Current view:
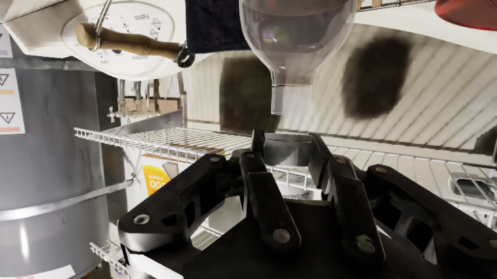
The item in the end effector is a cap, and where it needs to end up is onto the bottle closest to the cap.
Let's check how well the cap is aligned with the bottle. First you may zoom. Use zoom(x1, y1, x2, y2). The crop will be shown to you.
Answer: zoom(260, 80, 360, 180)
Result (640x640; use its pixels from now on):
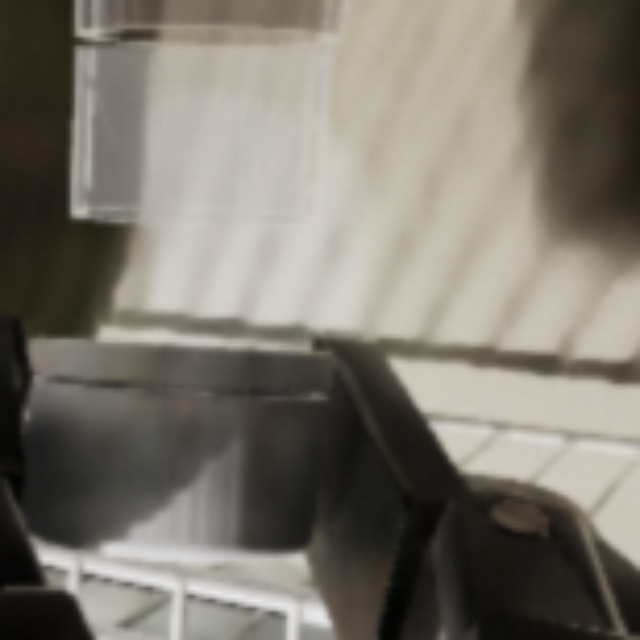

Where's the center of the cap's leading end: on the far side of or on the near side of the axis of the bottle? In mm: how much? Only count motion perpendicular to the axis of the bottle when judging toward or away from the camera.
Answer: Hard to tell from this view: probably between 15.0 mm to the near side and 10.0 mm to the far side. A closer look or another angle would help.

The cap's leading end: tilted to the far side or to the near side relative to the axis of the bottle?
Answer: far side

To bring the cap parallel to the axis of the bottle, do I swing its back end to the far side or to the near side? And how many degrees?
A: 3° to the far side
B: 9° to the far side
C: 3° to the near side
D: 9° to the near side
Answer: B

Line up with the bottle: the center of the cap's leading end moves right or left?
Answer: right

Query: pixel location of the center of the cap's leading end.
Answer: (179, 344)

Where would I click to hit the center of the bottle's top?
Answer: (193, 216)

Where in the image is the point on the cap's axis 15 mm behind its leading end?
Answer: (171, 488)

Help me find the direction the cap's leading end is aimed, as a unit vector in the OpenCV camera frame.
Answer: [0.05, -1.00, -0.04]

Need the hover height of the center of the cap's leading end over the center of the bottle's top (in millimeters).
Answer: 13.1

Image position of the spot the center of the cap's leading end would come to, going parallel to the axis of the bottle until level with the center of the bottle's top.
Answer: (186, 218)

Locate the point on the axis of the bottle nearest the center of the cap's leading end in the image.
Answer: (187, 341)
